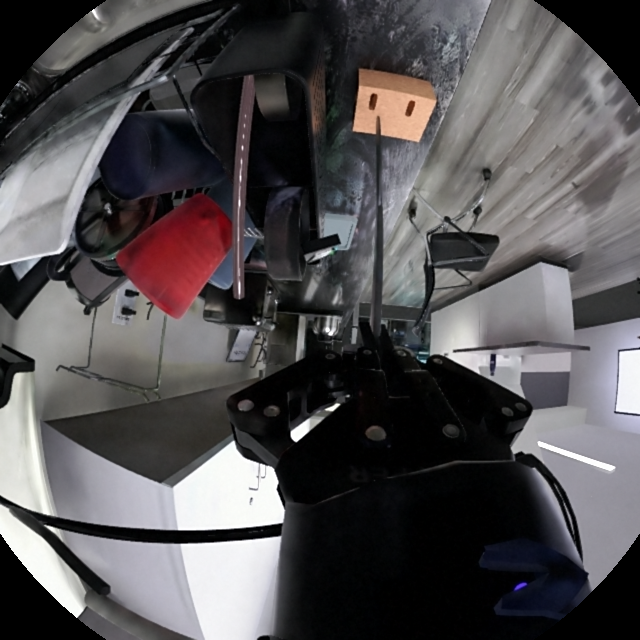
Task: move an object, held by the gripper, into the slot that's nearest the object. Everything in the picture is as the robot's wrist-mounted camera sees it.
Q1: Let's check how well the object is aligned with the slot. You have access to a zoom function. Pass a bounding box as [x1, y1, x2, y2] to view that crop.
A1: [320, 60, 430, 170]
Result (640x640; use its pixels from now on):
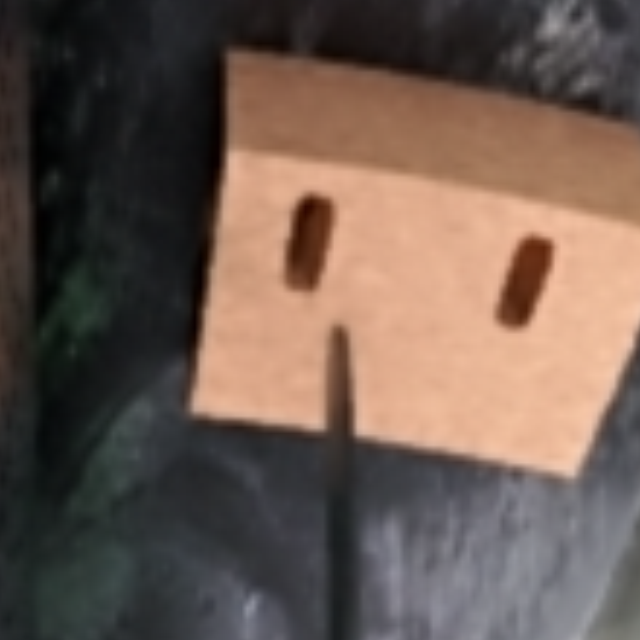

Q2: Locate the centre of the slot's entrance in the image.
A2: (308, 244)

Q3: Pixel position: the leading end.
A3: (335, 336)

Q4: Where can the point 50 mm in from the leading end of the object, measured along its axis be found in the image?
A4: (343, 553)

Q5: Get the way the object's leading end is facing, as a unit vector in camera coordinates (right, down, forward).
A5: [0.09, -0.99, 0.13]

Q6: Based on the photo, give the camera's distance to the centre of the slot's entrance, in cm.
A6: 28.4 cm

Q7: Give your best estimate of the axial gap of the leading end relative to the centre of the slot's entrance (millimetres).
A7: 29 mm

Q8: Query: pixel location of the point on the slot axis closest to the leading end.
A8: (313, 342)

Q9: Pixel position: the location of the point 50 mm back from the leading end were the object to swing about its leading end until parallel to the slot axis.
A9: (345, 552)

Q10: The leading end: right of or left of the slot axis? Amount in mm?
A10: Right, 3 mm

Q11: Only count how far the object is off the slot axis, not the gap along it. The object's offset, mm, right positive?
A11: 3 mm
